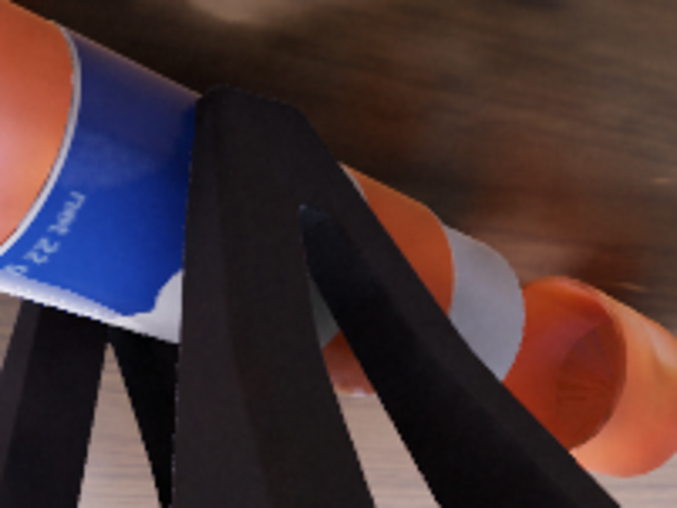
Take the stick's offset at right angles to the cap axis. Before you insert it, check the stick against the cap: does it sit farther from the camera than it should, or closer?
Farther
